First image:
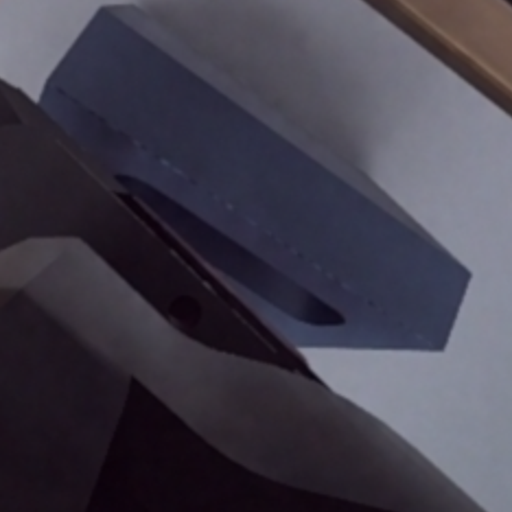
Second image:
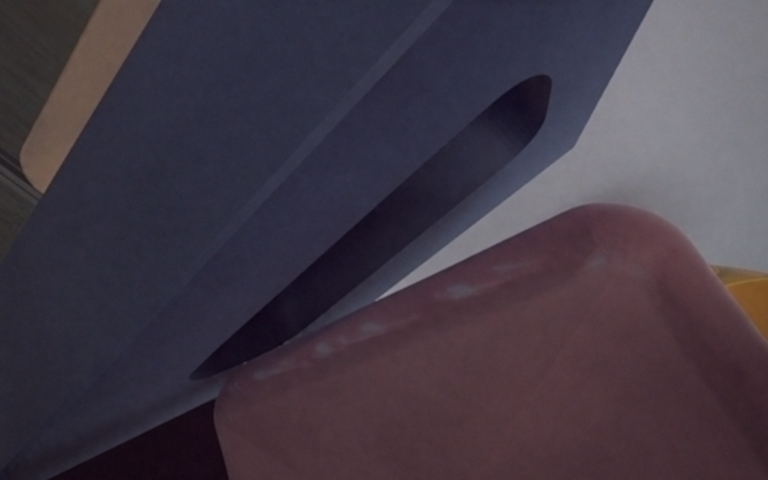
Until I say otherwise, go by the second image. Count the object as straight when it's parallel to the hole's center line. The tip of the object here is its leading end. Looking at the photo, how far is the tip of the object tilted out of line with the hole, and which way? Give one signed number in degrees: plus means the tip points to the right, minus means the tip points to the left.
12°
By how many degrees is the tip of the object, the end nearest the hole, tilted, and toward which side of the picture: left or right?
12° to the right
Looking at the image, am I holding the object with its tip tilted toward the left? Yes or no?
No
